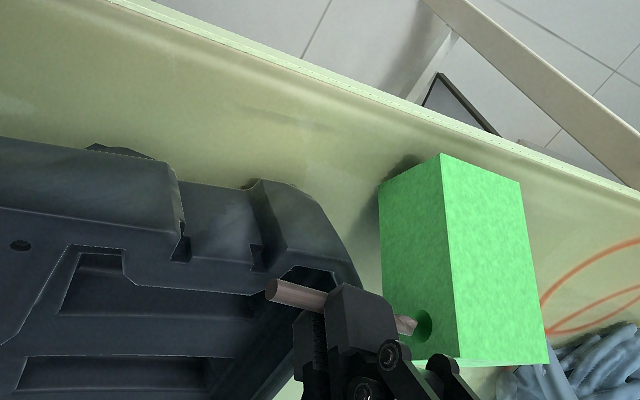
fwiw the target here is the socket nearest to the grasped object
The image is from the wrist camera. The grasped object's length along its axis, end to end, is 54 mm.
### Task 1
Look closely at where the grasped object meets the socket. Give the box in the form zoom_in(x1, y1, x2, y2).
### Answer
zoom_in(380, 290, 480, 390)
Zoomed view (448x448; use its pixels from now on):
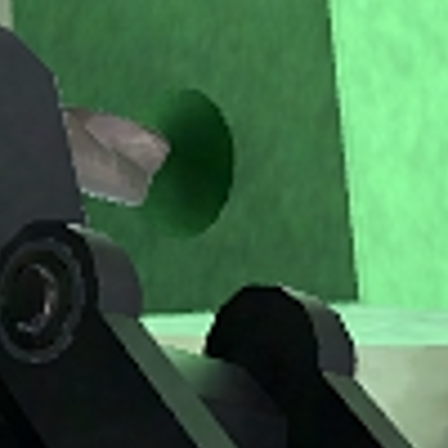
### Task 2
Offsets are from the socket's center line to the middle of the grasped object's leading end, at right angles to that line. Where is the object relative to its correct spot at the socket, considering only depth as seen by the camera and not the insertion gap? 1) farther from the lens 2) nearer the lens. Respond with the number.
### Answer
2
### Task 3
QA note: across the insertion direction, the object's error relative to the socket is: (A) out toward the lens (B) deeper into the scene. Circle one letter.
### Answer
A
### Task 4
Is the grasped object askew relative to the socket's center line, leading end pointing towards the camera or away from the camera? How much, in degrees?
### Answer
away, 4°
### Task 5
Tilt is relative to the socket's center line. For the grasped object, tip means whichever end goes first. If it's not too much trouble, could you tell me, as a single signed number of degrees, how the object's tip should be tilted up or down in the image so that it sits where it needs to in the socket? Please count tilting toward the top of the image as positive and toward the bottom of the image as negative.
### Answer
+6°
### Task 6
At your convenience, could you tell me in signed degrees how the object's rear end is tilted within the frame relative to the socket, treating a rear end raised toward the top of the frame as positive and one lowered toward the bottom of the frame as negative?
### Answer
+6°
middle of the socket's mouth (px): (180, 162)
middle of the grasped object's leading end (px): (155, 167)
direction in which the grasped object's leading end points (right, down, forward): [0.77, 0.33, 0.55]
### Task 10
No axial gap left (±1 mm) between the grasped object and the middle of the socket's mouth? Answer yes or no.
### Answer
no
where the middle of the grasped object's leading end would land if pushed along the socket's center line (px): (208, 173)
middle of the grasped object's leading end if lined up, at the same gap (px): (127, 157)
